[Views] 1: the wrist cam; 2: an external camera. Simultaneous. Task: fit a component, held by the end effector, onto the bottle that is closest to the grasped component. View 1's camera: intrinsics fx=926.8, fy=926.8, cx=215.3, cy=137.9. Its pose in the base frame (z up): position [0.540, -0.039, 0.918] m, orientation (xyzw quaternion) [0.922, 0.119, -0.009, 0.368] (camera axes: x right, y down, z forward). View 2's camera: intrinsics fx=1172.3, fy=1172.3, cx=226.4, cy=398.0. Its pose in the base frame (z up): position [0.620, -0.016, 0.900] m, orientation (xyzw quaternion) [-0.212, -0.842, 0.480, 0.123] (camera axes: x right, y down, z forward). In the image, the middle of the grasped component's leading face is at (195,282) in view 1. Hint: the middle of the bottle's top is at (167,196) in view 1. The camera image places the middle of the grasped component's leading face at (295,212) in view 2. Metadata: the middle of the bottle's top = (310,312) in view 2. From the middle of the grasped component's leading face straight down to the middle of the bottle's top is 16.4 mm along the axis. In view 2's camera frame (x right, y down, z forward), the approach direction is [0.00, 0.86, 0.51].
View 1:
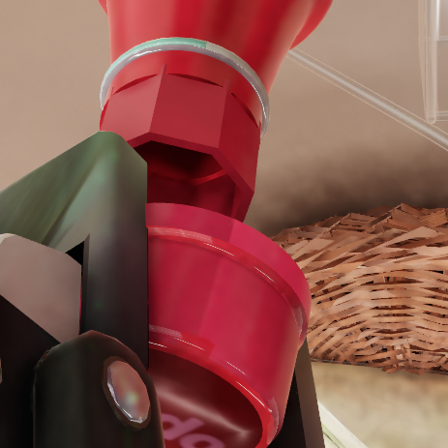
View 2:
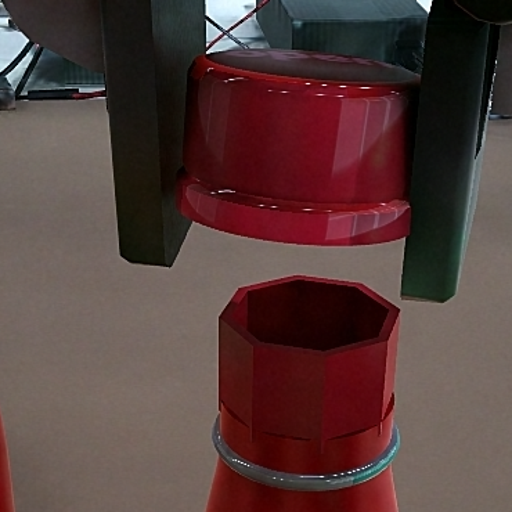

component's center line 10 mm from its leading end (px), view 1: (172,350)
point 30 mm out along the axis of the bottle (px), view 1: (131,384)
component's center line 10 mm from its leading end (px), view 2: (304,128)
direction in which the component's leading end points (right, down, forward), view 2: [-0.08, 0.92, 0.39]
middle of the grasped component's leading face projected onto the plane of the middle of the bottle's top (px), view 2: (291,332)
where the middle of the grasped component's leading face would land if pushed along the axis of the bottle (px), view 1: (209,187)
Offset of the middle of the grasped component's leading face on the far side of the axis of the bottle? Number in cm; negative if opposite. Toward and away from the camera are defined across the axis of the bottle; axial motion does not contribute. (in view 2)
-0.6
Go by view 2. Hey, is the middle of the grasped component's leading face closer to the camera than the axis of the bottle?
yes
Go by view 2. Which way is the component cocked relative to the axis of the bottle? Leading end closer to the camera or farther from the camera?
closer
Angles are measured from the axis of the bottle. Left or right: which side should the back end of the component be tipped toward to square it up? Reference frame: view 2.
Left
